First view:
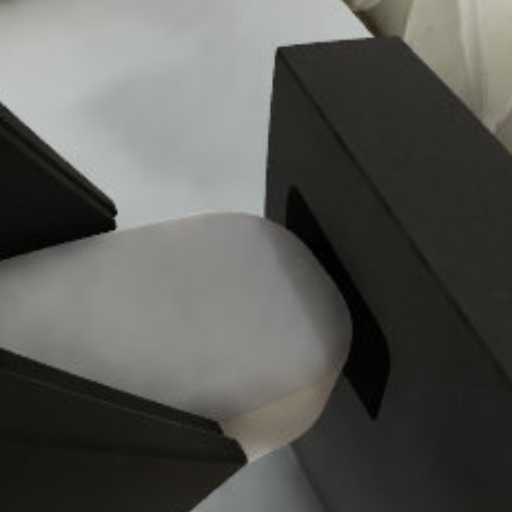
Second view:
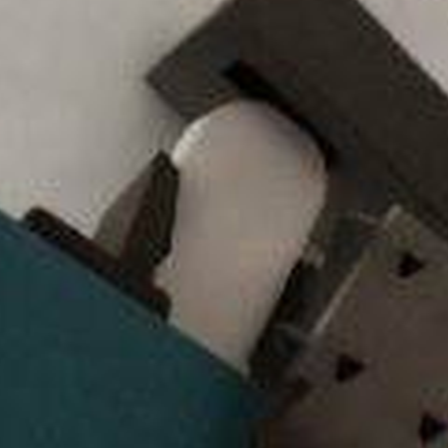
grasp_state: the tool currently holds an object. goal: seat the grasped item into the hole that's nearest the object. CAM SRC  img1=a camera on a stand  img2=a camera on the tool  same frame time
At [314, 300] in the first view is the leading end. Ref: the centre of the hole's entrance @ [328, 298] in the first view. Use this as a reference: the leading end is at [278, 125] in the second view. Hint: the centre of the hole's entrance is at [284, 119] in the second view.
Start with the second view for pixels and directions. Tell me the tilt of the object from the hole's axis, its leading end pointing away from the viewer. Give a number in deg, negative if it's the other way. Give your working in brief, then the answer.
If it were straight, the object would be seen about 72° from end-on
It's seen about 62° from end-on
Its rear end leans 72 - 62 = 10° toward the viewer, so its leading end points away from the viewer
Answer: 10
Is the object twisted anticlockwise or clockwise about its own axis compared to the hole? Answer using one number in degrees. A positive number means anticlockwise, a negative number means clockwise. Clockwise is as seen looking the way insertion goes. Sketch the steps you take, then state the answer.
Across its leading end, its midline runs from [250, 103] to [306, 147]
Matched to the hole, that would run from [249, 104] to [306, 147]
So it's rolled about 2° clockwise
Answer: -2
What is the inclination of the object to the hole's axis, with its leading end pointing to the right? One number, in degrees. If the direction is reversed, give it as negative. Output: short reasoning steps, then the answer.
Leading end at [278, 125]
50 mm back along its center line: [194, 276]
If it were straight, that would be at [161, 259]
The difference has a component of 35.4 px to the right
At about 3.81 px/mm, that's 35.4 / 3.81 = 9.3 mm
Its rear end leans asin(9.3 / 50) = 11° that way, so its leading end points to the left
Answer: -11
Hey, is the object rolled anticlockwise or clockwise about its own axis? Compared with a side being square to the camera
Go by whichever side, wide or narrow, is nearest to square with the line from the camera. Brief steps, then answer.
Across its leading end, its midline runs from [250, 103] to [306, 147]
Square to the camera, that would run from [246, 107] to [310, 143]
So it's rolled about 18° clockwise
Answer: clockwise
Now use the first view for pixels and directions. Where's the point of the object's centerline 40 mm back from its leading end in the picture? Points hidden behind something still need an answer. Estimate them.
[114, 366]
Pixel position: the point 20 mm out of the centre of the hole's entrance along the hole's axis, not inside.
[229, 330]
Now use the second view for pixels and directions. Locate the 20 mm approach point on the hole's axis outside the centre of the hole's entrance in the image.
[240, 170]
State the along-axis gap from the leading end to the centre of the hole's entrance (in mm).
2.8 mm
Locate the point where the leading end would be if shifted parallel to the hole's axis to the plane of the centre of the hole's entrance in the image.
[284, 119]
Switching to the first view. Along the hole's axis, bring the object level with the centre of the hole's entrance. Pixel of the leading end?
[327, 296]
